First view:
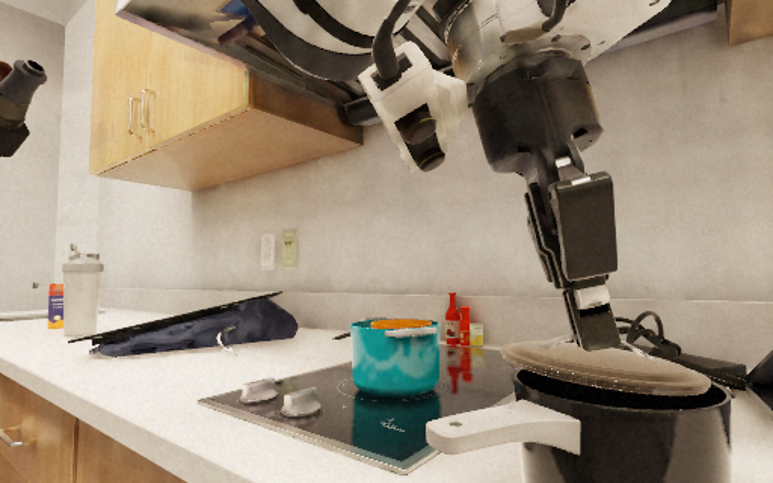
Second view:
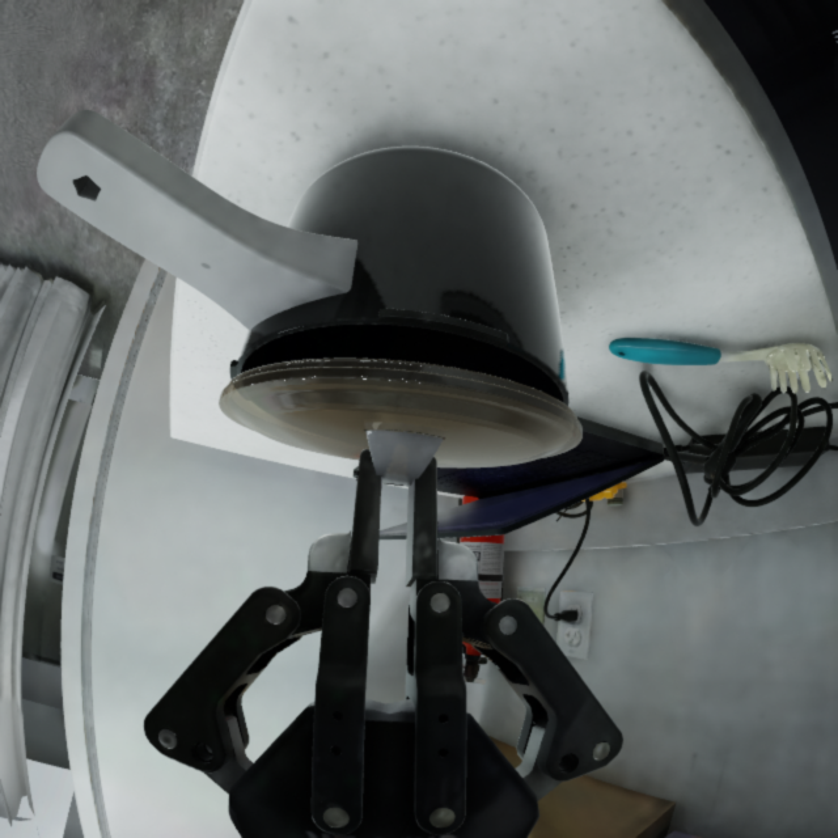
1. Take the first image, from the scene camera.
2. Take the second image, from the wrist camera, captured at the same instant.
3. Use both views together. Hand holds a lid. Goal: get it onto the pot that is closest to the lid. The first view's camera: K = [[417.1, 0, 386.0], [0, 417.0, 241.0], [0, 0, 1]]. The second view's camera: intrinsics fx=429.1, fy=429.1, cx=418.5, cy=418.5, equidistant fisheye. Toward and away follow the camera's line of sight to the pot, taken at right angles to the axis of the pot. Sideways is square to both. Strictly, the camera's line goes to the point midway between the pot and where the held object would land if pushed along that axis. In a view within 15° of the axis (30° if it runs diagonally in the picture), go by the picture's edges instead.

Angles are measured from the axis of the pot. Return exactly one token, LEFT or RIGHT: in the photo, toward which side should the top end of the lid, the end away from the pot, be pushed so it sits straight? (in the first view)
LEFT
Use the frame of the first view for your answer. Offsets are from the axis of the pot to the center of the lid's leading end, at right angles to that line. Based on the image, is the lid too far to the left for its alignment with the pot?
Yes
